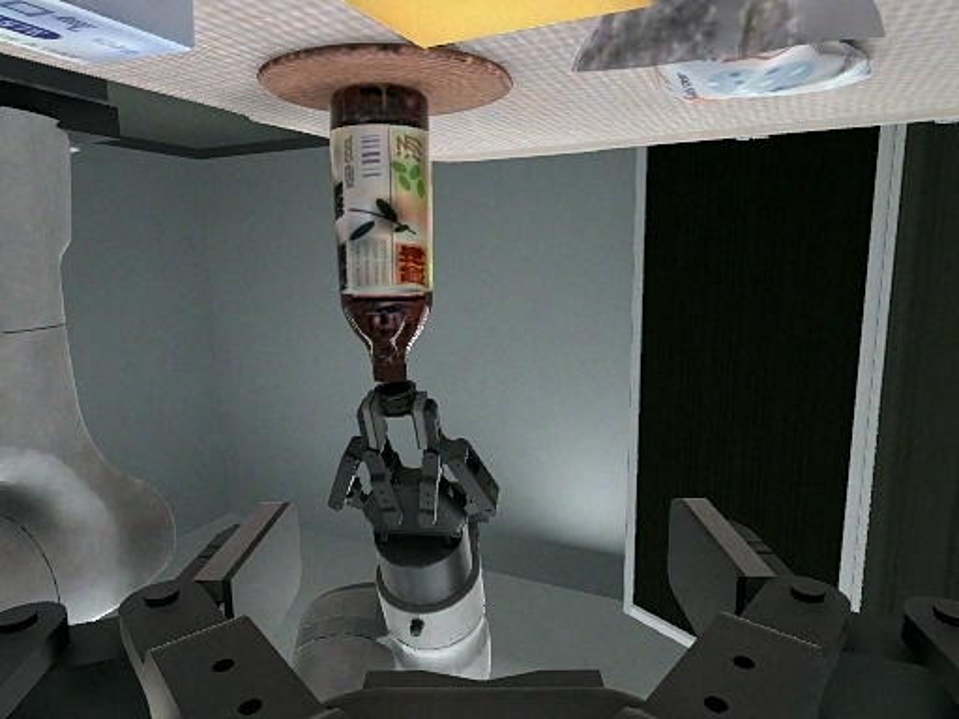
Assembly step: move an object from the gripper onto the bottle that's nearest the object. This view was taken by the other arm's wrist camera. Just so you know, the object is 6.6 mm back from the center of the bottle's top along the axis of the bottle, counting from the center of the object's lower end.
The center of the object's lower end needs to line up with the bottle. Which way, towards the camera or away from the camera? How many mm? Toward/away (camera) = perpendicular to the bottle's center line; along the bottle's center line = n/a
Unclear from this view: somewhere between 9.0 mm towards and 19.0 mm away. I'd look again from closer, or from another side.
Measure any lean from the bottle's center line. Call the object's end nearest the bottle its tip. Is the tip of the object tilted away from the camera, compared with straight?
No
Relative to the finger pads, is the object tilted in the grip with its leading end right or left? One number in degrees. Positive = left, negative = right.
1
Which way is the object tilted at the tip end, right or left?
Left
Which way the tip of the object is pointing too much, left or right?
It points too much to the left.
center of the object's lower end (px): [394, 387]
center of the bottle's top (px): [390, 379]
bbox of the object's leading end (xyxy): [373, 379, 416, 397]
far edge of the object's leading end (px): [394, 379]
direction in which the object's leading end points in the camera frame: [-0.07, -0.92, -0.38]
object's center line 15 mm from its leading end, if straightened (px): [395, 408]
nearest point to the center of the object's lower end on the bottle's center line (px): [390, 388]
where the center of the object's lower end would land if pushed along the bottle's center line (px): [394, 378]
